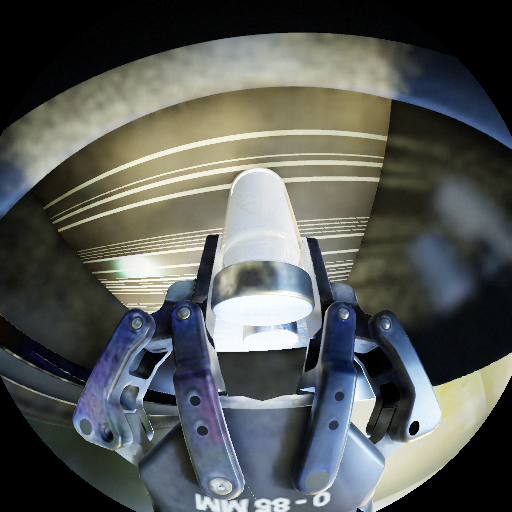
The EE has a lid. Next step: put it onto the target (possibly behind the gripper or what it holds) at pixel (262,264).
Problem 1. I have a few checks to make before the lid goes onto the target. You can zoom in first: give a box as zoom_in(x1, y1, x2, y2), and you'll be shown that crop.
zoom_in(190, 200, 330, 340)
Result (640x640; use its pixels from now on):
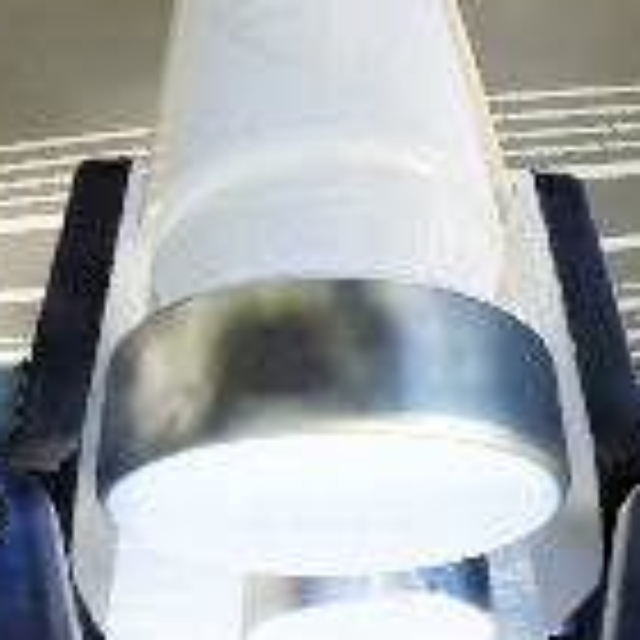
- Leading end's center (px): (330, 390)
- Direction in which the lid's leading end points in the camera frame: [-0.01, -0.83, 0.56]
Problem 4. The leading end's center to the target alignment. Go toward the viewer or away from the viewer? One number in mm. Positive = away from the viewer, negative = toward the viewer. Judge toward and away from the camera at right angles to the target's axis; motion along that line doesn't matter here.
0.0
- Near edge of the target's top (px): (322, 147)
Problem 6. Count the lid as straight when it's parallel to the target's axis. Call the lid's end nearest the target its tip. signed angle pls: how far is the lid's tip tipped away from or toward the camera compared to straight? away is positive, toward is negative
-9°
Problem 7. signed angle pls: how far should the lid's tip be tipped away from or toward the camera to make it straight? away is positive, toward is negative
+9°
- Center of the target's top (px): (330, 296)
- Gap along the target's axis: 12.2 mm
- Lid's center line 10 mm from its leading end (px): (332, 485)
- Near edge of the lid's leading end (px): (322, 267)
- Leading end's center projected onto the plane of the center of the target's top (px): (325, 297)
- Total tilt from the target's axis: 9°
